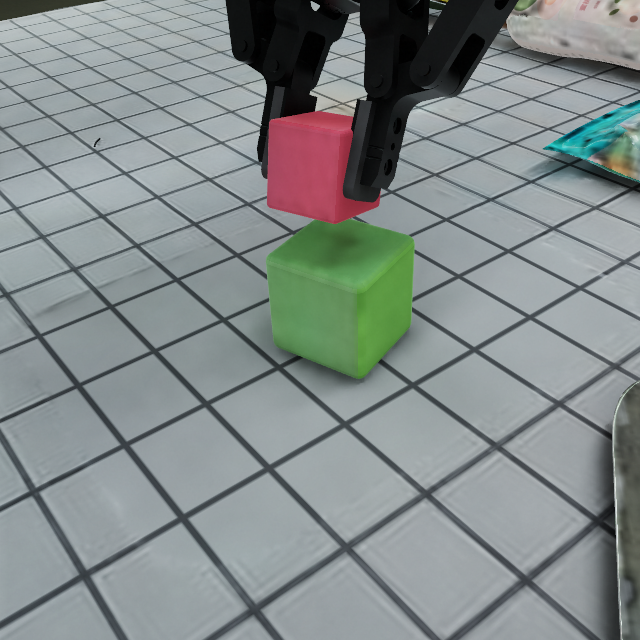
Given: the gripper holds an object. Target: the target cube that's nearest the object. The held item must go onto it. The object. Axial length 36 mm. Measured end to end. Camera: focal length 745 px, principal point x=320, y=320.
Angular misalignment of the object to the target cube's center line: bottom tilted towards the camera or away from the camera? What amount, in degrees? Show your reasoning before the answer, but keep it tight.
Bottom at x=323, y=207
30 mm back along its center line: x=328, y=136
If it were straight, that would be at x=321, y=140
The difference has a component of 6.2 px away from the camera
At about 0.99 px/mm, that's 6.2 / 0.99 = 6.3 mm
Its top leans asin(6.3 / 30) = 12° that way, so its bottom points towards the camera
Answer: 12° towards
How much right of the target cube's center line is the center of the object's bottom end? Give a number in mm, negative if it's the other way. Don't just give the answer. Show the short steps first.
Bottom at x=323, y=207, target cube at x=340, y=244
Gap along the axis ≈ 16.8 mm
Pushed straight on, it lands at x=325, y=241
Its miss has a component of 15.6 px left
Scale that way ≈ 2.29 px/mm
Offset = 15.6 / 2.29 = 6.8 mm
Answer: -6.8
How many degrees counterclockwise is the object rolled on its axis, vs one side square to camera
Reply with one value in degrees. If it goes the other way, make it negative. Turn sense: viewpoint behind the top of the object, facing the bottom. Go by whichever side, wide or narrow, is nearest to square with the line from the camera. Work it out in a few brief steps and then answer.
Across its bottom, its midline runs from x=290, y=199 to x=359, y=216
Square to the camera, that would run from x=282, y=205 to x=365, y=210
So it's rolled about 32° clockwise
Answer: -32
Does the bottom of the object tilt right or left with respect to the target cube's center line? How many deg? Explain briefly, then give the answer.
Bottom at x=323, y=207
30 mm back along its center line: x=328, y=136
If it were straight, that would be at x=321, y=140
The difference has a component of 7.0 px right
At about 2.48 px/mm, that's 7.0 / 2.48 = 2.8 mm
Its top leans asin(2.8 / 30) = 5° that way, so its bottom points left
Answer: 5° left
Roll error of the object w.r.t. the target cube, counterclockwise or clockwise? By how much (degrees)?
0°
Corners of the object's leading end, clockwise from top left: x=264, y=207, x=313, y=191, x=380, y=207, x=335, y=225
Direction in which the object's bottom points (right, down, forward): [-0.06, 0.91, 0.42]
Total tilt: 13°
